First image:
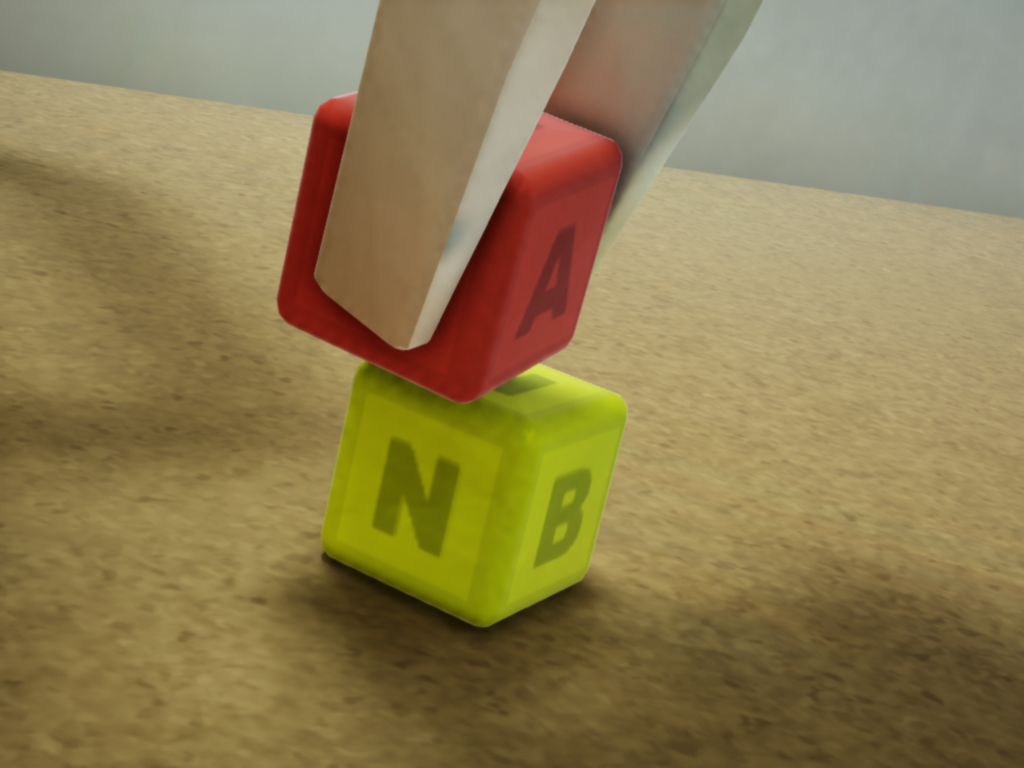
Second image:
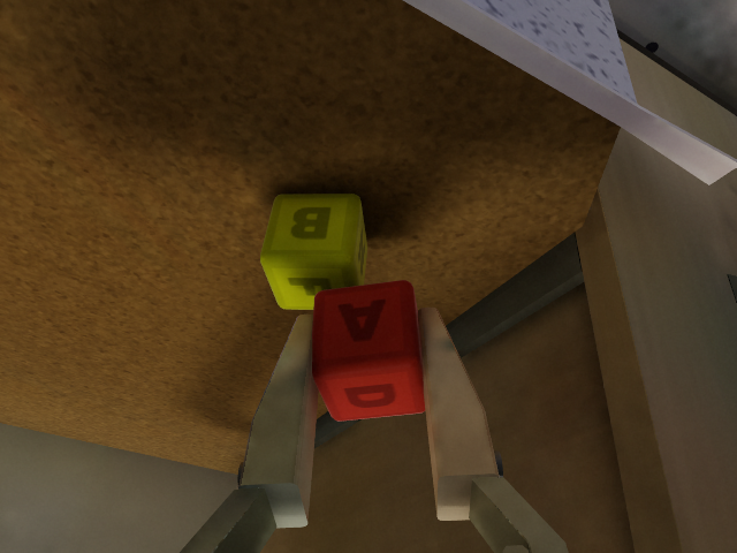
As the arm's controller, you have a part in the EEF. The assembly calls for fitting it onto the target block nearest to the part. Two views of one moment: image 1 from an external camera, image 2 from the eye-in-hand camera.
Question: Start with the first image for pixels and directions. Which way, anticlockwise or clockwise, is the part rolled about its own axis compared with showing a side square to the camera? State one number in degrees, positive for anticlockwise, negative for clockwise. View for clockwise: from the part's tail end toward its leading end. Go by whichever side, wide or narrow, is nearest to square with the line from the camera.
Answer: -26
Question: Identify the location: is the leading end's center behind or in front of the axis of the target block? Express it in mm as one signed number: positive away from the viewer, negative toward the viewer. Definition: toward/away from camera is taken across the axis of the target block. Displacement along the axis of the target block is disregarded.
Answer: -18.8
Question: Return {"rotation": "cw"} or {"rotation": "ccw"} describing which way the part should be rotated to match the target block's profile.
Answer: {"rotation": "cw"}
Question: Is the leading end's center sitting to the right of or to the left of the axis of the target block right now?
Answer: Left
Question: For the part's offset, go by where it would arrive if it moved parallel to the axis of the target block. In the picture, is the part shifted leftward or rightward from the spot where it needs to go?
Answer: It's shifted leftward.
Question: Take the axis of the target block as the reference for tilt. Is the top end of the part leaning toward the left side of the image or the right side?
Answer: Right side
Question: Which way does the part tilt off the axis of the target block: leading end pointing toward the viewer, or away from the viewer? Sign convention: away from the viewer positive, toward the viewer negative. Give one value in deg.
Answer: 8
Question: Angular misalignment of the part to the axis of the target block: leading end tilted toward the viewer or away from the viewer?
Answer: Away
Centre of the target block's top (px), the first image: (498, 375)
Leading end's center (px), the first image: (424, 337)
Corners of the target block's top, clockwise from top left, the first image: (359, 355), (468, 331), (631, 394), (532, 426)
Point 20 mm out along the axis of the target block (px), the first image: (526, 255)
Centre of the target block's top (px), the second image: (312, 288)
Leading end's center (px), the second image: (370, 311)
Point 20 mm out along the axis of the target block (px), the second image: (304, 335)
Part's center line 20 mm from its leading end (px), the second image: (371, 358)
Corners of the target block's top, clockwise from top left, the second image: (259, 262), (349, 262), (359, 312), (279, 311)
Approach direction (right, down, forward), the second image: [0.08, -0.81, 0.58]
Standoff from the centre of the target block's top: 8.7 mm
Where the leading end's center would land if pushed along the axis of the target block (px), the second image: (372, 291)
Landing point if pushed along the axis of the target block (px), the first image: (412, 392)
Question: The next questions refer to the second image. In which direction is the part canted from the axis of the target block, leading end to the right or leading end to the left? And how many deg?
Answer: 5 degrees left
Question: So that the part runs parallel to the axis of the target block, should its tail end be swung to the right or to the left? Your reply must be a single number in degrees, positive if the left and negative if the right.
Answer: 5
